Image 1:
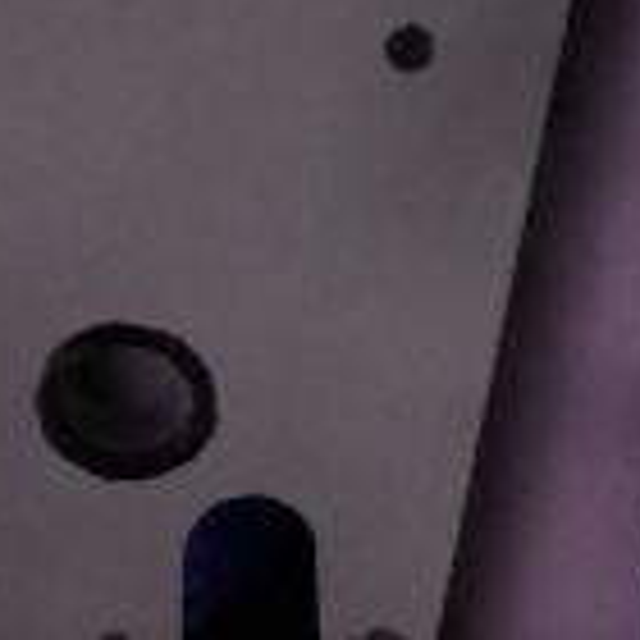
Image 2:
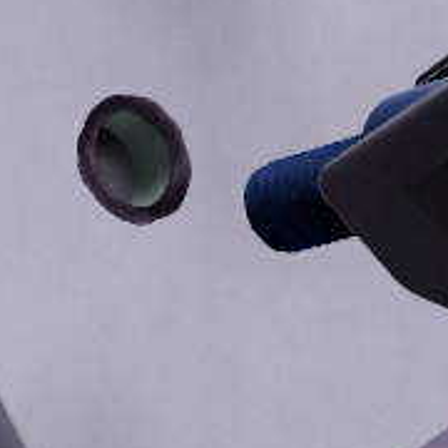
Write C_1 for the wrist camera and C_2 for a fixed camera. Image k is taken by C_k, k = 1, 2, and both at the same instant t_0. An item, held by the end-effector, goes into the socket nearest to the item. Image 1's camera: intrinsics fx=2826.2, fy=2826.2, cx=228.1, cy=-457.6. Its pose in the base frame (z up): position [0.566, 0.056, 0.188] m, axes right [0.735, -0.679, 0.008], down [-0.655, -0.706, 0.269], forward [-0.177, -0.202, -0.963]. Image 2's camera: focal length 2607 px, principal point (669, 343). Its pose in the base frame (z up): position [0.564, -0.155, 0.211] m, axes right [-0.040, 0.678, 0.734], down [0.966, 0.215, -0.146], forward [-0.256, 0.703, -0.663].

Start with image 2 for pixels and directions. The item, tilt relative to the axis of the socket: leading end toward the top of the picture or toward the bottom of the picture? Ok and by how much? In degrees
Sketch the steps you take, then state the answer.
Leading end at (280, 208)
10 mm back along its center line: (358, 185)
If it were straight, that would be at (357, 186)
The difference has a component of 0.2 px toward the top of the picture
At about 12.04 px/mm, that's 0.2 / 12.04 = 0.0 mm
Its tail end leans asin(0.0 / 10) = 0° that way
So: 0 degrees

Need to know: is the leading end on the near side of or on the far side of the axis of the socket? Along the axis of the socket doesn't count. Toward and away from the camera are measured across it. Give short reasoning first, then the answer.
Image 2: leading end at (280, 208), socket at (135, 158)
Image 1: leading end at (250, 548), socket at (126, 403)
Let g be the gap along the axis, d the offset away from image 2's camera, and s the offset downward in image 2
s ≈ 7.9 mm
In image 2 it looks 10.3 mm out along the axis: 0.62 g + 0.78 d - 0.02 s = 10.3
In image 1 it looks 7.9 mm across the axis (right is positive): -0.96 d + 0.27 s = 7.9
Solving: g = 24.4 mm, d = -6.0 mm
So: near side

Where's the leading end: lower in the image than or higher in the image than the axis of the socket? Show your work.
Leading end at (280, 208), socket at (135, 158)
Gap along the axis ≈ 24.5 mm
Pushed straight in, it lands at (112, 255)
Its miss has a component of 86.1 px toward the bottom of the picture
Scale that way ≈ 10.84 px/mm
Offset = 86.1 / 10.84 = 7.9 mm
So: lower
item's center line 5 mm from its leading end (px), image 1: (250, 600)
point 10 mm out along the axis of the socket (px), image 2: (201, 137)
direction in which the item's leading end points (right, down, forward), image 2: [-0.74, 0.15, 0.65]
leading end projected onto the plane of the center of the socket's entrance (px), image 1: (244, 331)

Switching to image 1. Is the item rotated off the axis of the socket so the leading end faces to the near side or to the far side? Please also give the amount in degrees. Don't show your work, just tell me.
0 degrees
